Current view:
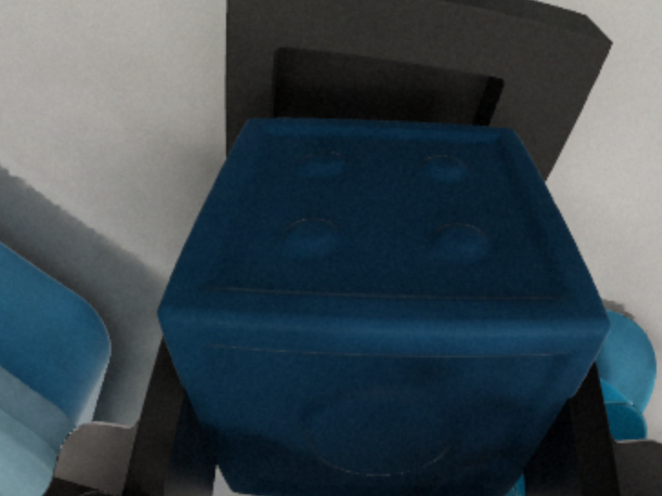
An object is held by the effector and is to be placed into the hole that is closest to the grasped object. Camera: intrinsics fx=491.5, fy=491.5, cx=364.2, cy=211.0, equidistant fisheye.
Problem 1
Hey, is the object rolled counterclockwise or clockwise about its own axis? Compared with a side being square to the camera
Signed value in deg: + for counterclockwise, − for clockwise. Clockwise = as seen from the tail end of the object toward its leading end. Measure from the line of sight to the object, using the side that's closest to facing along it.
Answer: -3

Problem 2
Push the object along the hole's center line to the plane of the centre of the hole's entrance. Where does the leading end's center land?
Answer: (371, 153)

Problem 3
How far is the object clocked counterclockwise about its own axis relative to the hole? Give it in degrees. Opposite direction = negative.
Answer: 8

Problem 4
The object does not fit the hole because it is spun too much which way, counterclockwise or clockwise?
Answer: counterclockwise

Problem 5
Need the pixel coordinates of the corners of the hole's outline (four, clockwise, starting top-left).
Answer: (273, 45), (506, 79), (445, 232), (264, 214)

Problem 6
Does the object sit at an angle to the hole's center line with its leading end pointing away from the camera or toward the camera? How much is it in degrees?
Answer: away, 10 deg

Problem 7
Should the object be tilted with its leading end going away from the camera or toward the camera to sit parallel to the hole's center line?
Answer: toward

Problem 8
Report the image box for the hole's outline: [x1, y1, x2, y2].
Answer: [264, 45, 506, 232]

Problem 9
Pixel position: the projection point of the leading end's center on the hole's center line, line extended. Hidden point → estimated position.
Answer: (378, 226)

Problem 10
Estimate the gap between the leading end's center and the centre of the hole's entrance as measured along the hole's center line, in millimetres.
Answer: 27.0 mm

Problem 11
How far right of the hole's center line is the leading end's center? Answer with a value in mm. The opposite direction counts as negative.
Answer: -0.6

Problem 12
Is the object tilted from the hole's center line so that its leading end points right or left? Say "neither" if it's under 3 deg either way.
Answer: neither

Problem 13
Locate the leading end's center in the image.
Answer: (375, 227)

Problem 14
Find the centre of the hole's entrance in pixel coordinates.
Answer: (373, 152)

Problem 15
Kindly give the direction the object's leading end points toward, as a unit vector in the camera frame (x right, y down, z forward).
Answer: [0.02, -0.58, 0.81]

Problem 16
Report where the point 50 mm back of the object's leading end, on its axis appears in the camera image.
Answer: (374, 424)

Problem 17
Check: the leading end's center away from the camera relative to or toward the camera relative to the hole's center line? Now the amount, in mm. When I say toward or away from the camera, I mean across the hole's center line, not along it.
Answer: away, 0.3 mm
